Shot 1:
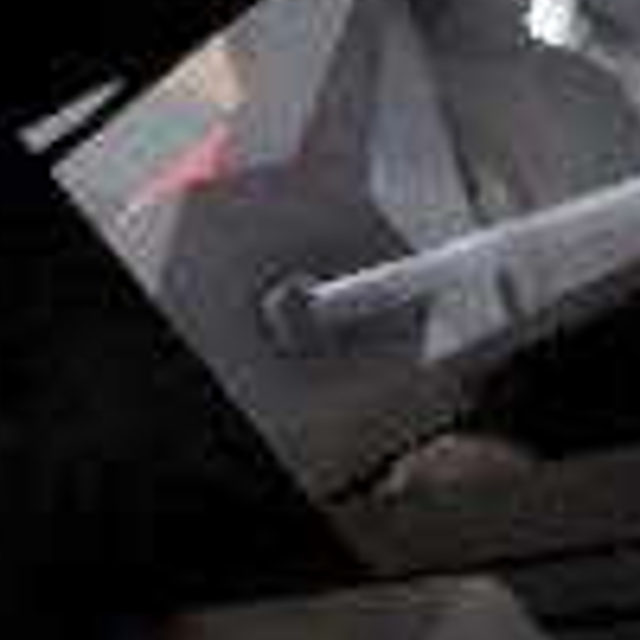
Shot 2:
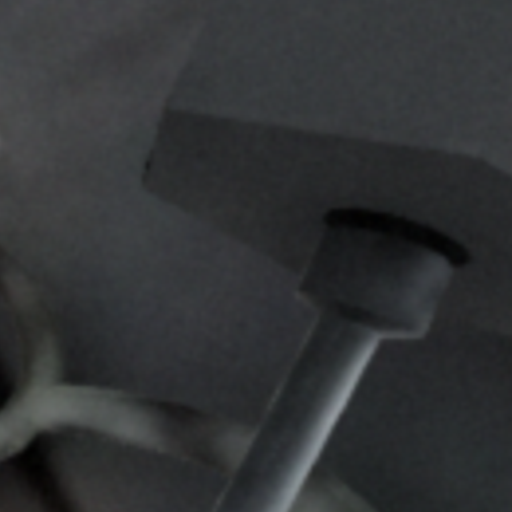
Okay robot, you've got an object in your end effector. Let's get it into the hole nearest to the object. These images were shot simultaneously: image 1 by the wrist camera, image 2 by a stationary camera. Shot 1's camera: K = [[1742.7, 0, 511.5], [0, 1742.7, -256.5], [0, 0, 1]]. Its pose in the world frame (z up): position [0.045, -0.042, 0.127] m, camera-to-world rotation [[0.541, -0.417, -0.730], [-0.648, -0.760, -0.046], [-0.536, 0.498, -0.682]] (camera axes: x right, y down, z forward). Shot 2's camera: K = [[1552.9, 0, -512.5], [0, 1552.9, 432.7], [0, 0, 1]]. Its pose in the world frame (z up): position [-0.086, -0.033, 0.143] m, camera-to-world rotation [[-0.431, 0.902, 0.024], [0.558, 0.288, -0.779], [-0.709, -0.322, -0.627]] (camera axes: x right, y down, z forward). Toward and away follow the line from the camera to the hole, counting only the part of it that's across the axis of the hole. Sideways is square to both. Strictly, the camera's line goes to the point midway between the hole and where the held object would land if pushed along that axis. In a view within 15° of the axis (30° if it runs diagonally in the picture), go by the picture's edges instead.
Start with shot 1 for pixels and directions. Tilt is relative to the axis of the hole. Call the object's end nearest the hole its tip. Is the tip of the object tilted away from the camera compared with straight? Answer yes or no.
no
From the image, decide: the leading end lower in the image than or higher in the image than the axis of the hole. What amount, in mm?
lower, 0.1 mm
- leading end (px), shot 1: x=295, y=317
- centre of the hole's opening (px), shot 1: x=296, y=315
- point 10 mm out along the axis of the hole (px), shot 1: x=343, y=296
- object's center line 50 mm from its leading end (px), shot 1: x=621, y=205
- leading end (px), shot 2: x=388, y=246
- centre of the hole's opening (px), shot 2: x=395, y=238
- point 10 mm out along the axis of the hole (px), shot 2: x=322, y=385
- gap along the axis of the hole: 0.8 mm
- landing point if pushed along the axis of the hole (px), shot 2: x=394, y=234
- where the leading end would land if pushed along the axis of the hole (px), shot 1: x=291, y=318
